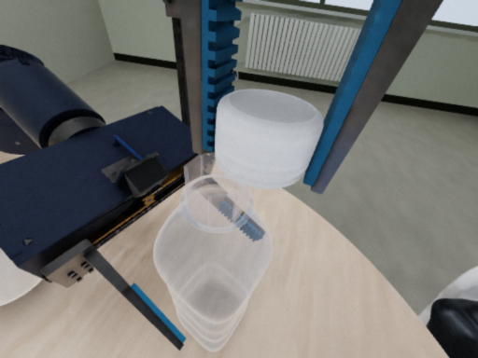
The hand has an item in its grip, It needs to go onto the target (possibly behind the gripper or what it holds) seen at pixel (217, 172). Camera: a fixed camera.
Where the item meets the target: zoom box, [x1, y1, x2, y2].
[120, 70, 370, 320]
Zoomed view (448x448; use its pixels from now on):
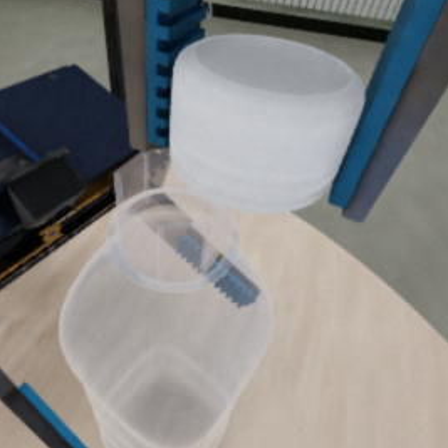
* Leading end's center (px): x=249, y=166
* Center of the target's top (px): x=175, y=183
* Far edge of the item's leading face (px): x=248, y=128
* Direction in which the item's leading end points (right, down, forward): [-0.12, 0.77, 0.63]
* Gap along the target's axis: 8 mm
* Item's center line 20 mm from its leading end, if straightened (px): x=269, y=75
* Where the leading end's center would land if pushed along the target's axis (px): x=243, y=192
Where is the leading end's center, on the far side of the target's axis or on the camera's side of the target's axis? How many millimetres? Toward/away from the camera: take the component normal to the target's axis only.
0 mm
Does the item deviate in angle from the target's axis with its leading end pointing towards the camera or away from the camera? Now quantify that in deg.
Towards, 5°
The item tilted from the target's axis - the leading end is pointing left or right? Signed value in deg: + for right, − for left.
0
